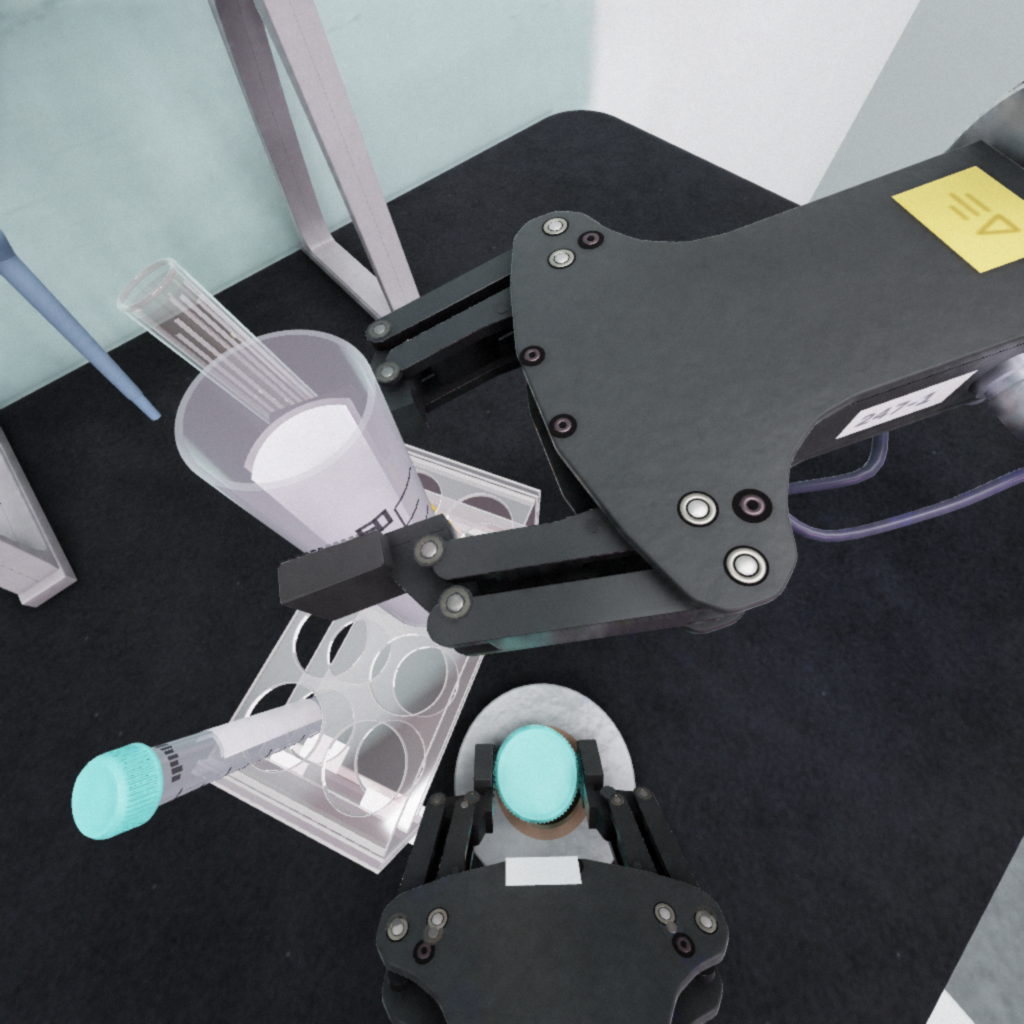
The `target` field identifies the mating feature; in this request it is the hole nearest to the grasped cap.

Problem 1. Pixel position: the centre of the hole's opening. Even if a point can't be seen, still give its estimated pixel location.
(544, 780)
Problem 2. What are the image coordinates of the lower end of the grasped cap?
(535, 770)
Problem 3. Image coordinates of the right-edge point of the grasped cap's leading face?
(577, 770)
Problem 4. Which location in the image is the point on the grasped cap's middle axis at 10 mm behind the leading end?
(536, 772)
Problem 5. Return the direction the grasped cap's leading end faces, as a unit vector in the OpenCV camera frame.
[0.01, 0.45, 0.89]
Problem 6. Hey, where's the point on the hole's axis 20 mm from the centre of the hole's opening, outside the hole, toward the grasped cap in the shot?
(546, 786)
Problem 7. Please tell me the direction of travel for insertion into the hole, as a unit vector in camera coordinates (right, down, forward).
[0.02, 0.42, 0.91]
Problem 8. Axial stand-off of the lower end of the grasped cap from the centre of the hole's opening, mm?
Can't tell exactly from nearly end-on: roughly 0 to 21 mm. A side view would help.
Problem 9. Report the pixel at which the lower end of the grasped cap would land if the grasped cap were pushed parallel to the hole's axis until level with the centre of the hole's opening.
(535, 768)
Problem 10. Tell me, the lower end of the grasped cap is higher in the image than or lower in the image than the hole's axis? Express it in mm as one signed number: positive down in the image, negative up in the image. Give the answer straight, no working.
-4.4
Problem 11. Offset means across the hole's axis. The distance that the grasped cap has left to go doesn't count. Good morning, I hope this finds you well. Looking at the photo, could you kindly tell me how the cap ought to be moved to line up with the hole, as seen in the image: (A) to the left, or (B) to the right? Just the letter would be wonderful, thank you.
B
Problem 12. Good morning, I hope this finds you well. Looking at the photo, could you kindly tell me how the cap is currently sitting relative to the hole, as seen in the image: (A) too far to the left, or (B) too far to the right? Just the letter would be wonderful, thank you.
A
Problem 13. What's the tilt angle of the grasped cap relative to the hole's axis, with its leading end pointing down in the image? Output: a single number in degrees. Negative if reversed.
1
